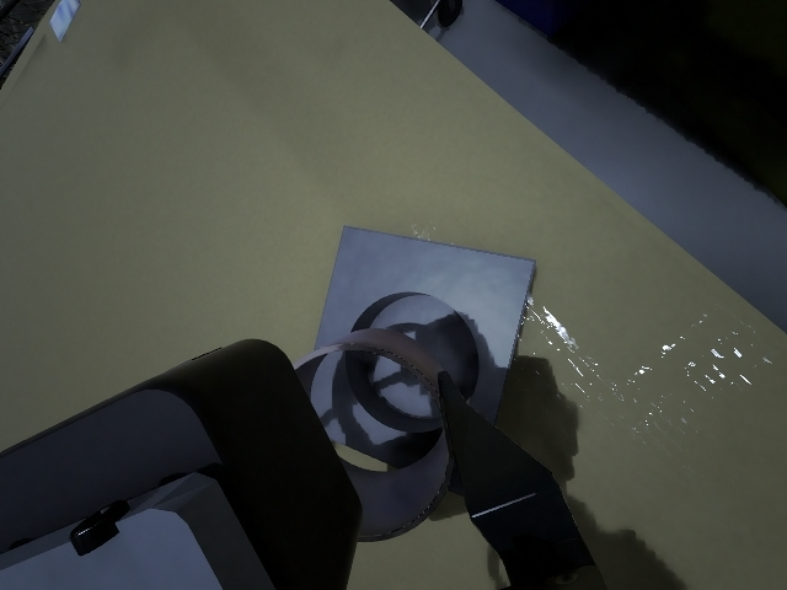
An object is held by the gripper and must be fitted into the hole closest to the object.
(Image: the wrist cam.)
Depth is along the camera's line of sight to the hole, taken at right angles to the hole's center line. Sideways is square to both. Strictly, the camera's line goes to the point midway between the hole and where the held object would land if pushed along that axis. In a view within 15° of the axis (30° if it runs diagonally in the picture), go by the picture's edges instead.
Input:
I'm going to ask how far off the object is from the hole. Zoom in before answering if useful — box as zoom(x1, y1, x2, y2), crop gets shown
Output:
zoom(230, 280, 540, 590)
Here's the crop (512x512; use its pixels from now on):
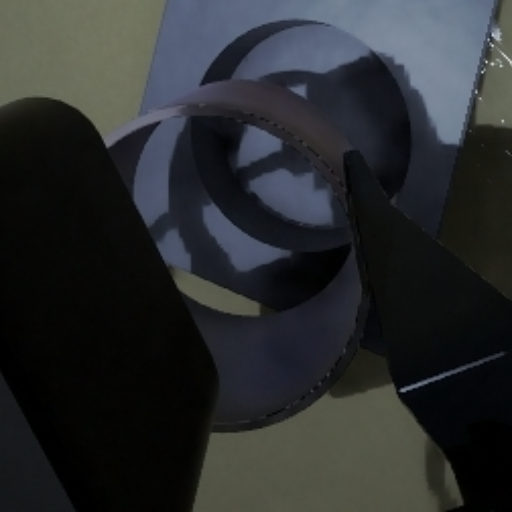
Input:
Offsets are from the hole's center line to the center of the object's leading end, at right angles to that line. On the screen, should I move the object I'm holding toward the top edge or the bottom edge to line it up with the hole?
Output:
top
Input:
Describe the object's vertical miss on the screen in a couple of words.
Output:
Too far down
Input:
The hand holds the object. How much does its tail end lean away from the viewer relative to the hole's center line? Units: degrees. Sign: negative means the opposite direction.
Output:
-5.9
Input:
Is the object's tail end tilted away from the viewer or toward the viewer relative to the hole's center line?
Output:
toward
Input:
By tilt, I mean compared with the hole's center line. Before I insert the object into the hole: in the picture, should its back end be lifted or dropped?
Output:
Lifted
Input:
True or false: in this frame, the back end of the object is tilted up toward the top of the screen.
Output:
False
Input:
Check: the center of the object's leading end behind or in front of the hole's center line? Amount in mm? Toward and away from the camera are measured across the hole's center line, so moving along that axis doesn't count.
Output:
20.8 mm behind
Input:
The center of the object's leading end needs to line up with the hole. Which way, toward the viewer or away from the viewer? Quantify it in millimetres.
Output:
20.8 mm toward
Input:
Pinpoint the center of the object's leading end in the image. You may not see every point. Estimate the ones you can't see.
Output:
(242, 201)
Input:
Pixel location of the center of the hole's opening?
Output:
(293, 133)
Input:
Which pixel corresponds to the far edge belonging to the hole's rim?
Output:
(202, 182)
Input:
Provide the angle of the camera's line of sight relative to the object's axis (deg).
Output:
22.9
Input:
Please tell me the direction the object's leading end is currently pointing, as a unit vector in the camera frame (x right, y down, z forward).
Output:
[0.15, -0.03, 0.99]
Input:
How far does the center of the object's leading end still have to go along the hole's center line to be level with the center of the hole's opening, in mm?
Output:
18.2 mm
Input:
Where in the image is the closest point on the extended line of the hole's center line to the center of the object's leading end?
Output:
(277, 139)
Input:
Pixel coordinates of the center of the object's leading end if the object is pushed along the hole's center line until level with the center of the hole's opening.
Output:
(261, 190)
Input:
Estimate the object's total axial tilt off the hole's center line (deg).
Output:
11.7
